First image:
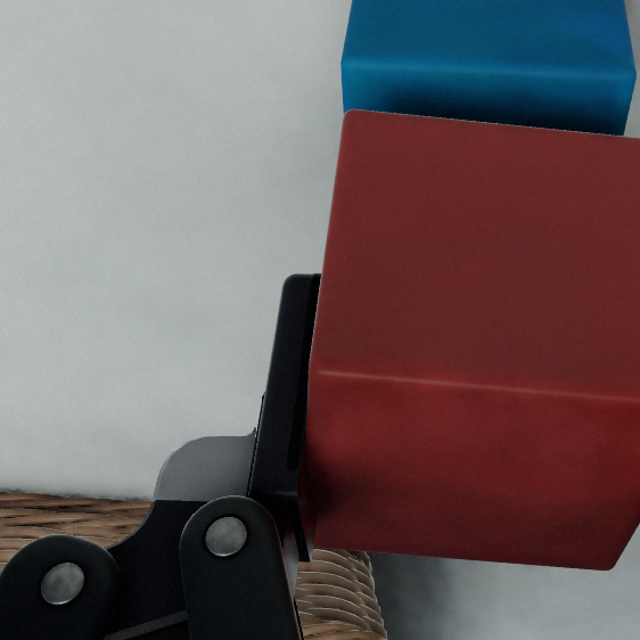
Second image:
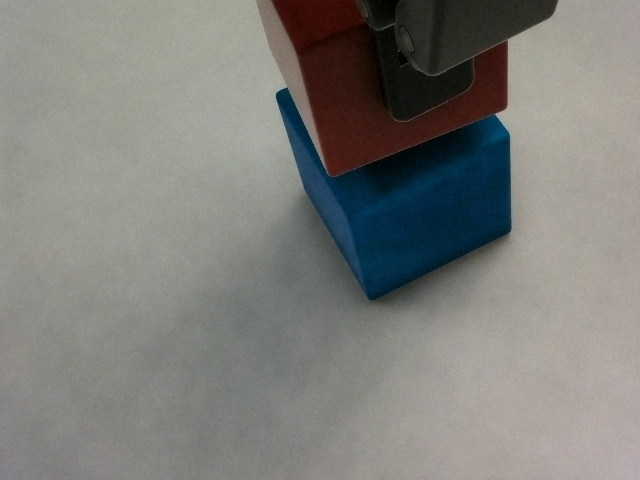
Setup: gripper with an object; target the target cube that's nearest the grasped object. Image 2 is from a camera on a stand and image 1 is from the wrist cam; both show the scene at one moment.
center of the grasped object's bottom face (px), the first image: (479, 226)
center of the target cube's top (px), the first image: (479, 174)
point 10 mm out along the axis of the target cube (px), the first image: (479, 214)
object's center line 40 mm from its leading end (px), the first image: (481, 428)
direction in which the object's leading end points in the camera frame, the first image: [0.04, -0.72, 0.70]
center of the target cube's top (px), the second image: (387, 111)
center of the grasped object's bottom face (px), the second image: (384, 78)
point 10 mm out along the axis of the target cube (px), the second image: (383, 88)
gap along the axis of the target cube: 13.5 mm
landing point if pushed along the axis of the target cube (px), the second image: (389, 110)
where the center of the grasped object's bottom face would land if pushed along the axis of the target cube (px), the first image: (480, 172)
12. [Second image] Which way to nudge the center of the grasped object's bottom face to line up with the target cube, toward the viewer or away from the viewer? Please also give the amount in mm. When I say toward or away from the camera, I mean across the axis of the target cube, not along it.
toward, 0.2 mm
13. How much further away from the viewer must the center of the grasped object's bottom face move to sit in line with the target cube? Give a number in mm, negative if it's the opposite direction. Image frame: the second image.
-0.2
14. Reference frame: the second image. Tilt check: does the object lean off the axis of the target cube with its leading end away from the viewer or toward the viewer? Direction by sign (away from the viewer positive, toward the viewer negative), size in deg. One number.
1
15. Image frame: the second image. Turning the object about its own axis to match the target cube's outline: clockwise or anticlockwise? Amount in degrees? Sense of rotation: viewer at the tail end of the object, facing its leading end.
anticlockwise, 5°
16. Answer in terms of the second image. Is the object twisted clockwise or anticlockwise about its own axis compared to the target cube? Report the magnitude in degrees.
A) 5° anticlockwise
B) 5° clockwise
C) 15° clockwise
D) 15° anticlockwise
B
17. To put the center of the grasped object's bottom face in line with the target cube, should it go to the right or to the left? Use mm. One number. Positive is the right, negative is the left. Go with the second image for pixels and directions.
-0.6
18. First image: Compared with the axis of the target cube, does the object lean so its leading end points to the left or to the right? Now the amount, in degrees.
left, 1°
